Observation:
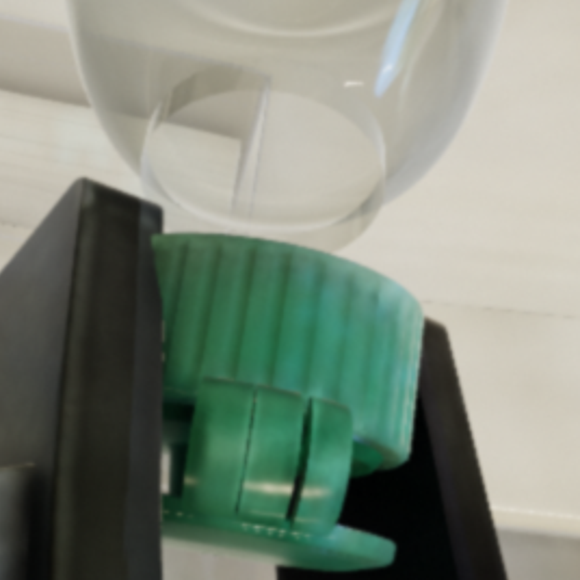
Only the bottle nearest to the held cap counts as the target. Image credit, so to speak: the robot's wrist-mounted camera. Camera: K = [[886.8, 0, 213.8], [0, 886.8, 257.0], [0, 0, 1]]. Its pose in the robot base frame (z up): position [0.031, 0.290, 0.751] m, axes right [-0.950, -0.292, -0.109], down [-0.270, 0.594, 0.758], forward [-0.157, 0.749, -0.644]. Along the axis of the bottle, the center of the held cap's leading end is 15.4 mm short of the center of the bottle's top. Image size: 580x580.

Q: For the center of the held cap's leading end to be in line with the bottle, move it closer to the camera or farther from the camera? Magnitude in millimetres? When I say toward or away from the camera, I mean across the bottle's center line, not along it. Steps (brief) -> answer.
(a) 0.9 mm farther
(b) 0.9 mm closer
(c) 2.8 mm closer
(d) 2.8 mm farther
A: Leading end at (253, 297), bottle at (263, 156)
Gap along the axis ≈ 15.4 mm
Pushed straight on, it lands at (265, 176)
Its miss has a component of 20.4 px farther from the camera
Scale that way ≈ 7.33 px/mm
Offset = 20.4 / 7.33 = 2.8 mm
=> c

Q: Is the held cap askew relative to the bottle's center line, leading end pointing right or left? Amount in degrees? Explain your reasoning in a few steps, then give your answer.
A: Leading end at (253, 297)
20 mm back along its center line: (217, 528)
If it were straight, that would be at (231, 508)
The difference has a component of 13.0 px left
At about 12.83 px/mm, that's 13.0 / 12.83 = 1.0 mm
Its rear end leans asin(1.0 / 20) = 3° that way, so its leading end points right
=> 3° right

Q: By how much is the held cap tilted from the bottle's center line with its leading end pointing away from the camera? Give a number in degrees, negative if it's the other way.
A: -20

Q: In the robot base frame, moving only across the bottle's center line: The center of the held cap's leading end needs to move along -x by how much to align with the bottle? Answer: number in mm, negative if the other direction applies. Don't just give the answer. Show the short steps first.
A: Move right ≈ -0.4 mm, along [-0.96, -0.26, 0.00]
Move farther from the camera ≈ -2.8 mm, along [-0.26, 0.96, 0.00]
x: -0.4 × -0.96 + -2.8 × -0.26 = 1.1 mm
=> -1.1

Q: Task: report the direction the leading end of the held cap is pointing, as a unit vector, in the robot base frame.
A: [0.04, -0.34, -0.94]

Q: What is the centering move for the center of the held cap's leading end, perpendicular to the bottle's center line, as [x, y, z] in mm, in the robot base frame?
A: [1.1, -2.6, 0.0]

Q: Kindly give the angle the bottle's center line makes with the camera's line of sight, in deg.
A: 43

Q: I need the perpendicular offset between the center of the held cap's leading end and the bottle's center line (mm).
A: 2.8
